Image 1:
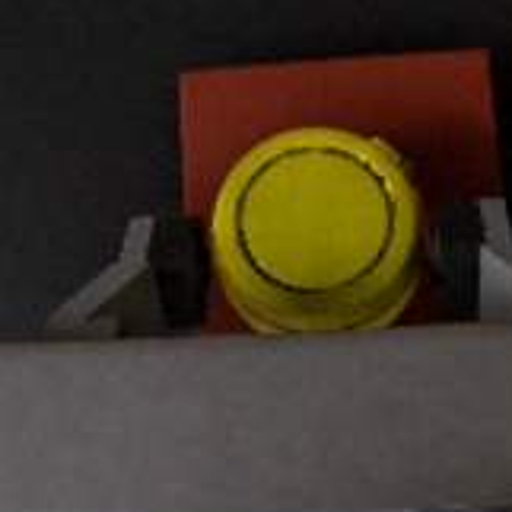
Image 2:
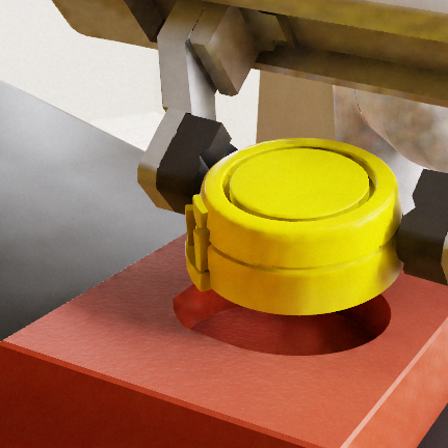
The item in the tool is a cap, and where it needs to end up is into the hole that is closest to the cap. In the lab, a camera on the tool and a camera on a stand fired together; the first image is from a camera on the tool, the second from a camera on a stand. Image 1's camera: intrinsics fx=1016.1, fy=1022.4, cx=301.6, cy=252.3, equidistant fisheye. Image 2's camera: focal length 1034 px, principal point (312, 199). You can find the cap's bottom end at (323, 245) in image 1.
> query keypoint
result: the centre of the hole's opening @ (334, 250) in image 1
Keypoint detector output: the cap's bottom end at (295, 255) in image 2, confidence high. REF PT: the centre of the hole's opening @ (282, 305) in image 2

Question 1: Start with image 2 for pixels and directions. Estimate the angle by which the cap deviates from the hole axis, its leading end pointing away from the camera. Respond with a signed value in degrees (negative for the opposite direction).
10
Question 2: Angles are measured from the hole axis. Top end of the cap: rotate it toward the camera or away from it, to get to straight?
Away
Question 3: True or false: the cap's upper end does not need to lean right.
false
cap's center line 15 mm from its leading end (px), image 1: (320, 219)
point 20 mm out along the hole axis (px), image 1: (332, 235)
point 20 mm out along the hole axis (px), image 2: (288, 219)
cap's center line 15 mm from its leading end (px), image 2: (294, 195)
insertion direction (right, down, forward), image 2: [-0.07, 0.93, 0.35]
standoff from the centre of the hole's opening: 12 mm
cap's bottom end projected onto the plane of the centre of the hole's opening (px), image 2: (292, 306)
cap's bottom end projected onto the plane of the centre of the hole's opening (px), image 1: (325, 253)
